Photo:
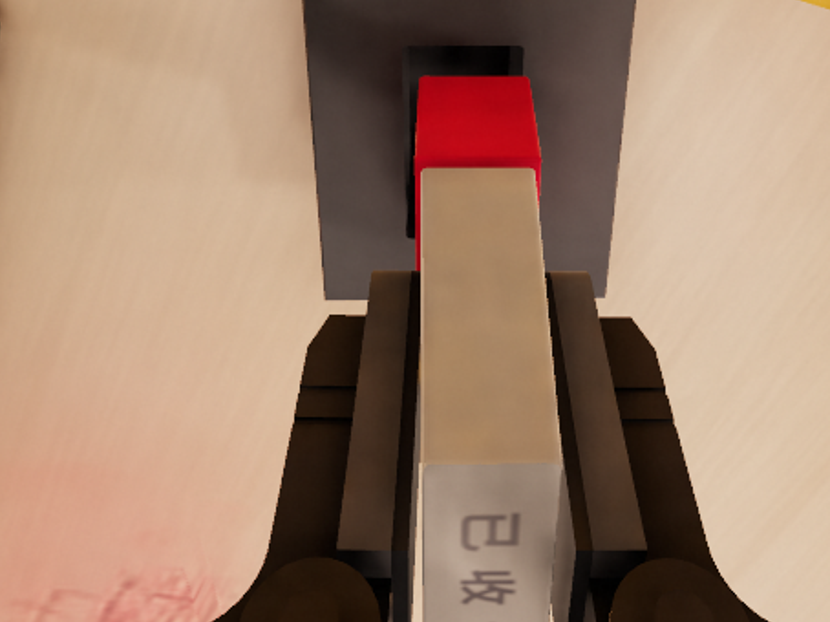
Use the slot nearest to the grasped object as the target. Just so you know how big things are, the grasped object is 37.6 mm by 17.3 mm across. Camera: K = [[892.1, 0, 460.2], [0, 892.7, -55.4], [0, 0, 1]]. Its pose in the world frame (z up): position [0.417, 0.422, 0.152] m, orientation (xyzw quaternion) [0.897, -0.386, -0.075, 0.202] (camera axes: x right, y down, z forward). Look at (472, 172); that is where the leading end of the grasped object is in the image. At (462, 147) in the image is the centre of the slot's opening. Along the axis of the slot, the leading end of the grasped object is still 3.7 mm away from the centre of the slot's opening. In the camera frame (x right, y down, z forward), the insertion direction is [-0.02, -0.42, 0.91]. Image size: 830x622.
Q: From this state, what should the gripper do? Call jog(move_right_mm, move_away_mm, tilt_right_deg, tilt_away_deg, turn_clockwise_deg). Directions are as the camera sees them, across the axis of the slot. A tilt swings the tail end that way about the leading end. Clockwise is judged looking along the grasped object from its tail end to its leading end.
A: jog(-1.5, -2.3, 0, 1, 0)
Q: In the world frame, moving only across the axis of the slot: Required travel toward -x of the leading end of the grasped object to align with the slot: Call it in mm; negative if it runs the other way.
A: -0.5
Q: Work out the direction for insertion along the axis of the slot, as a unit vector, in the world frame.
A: [0.00, 0.00, -1.00]
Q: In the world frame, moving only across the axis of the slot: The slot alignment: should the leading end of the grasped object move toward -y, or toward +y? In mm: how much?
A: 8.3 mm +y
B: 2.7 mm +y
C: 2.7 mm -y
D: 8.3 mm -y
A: B
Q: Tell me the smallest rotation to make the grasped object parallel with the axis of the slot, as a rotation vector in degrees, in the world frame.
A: [1, -1, 0]
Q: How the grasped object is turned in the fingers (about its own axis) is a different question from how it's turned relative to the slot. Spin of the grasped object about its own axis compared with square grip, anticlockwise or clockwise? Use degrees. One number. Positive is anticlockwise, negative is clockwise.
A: 1
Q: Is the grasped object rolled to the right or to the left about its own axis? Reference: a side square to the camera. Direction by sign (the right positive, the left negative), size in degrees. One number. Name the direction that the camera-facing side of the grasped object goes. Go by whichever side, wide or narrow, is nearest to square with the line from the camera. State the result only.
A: 3
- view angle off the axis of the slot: 38°
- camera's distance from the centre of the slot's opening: 15.4 cm
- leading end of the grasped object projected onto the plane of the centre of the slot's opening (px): (471, 157)
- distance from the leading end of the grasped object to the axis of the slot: 2.7 mm
